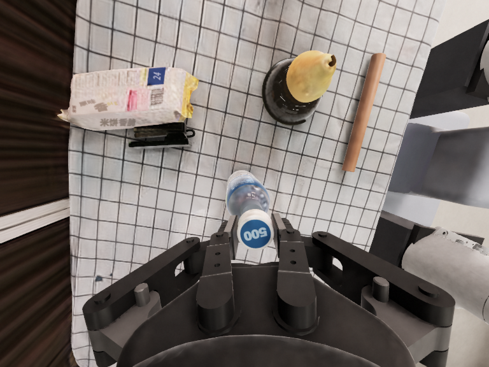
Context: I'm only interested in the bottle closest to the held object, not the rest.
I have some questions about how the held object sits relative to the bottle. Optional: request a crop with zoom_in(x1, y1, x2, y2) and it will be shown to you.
zoom_in(220, 170, 320, 270)
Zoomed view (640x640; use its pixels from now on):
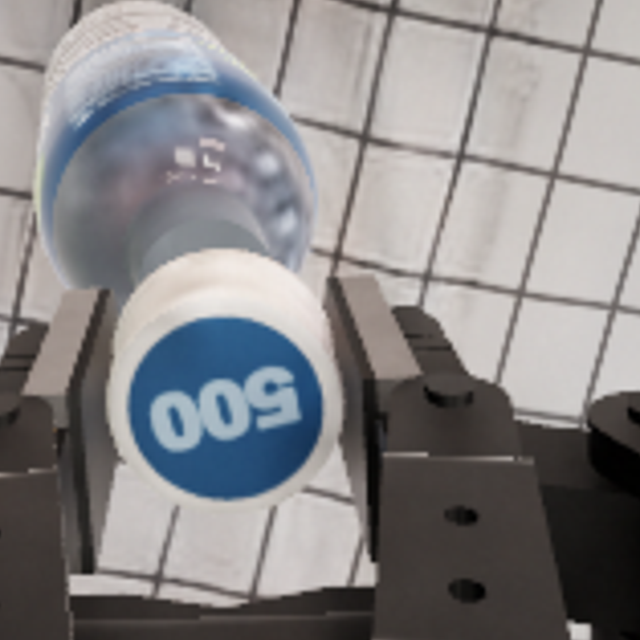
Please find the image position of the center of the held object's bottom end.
[222, 355]
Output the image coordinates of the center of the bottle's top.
[207, 285]
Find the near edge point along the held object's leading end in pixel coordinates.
[188, 254]
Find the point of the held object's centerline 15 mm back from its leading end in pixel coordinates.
[224, 402]
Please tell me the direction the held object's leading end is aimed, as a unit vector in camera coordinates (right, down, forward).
[0.05, -0.16, 0.99]
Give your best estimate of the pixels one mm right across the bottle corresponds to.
5.6
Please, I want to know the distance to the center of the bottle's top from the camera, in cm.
19.7 cm
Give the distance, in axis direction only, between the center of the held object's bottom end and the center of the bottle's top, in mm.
40 mm
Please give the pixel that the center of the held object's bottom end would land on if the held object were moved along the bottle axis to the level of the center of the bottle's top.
[190, 260]
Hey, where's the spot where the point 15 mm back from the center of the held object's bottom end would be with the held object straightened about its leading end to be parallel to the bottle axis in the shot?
[239, 404]
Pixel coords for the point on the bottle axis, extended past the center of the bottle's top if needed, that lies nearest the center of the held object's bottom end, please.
[243, 385]
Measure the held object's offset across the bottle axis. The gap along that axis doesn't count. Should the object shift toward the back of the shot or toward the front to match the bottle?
Toward the back
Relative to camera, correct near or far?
Far
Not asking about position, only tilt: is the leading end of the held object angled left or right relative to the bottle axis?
right
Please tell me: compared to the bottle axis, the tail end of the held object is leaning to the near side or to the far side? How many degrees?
near side, 4 deg
